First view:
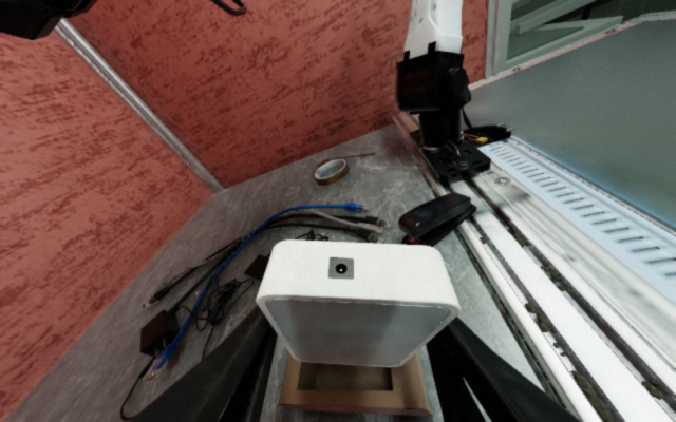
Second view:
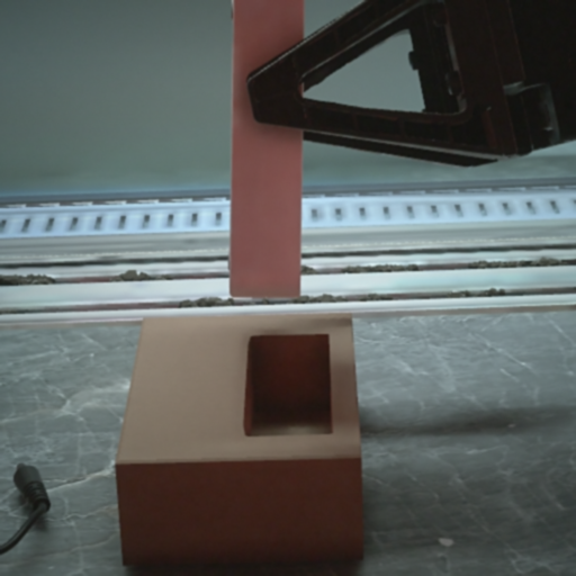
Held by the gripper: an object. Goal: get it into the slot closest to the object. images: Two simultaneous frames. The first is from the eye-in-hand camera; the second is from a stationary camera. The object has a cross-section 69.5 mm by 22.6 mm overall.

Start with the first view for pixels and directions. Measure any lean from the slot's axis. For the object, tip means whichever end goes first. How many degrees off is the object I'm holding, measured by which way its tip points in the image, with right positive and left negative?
-23°
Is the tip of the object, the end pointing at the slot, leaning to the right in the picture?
No
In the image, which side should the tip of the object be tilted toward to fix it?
Right
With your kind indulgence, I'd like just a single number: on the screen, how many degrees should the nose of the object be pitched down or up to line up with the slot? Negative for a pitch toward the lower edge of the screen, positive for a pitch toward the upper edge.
-4°
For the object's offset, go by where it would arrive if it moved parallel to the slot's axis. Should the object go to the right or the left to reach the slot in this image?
The left
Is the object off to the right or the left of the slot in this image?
The right
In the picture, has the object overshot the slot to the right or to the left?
It has overshot to the right.
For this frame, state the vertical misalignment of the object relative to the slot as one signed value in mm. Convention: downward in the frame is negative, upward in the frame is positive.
+5.5 mm
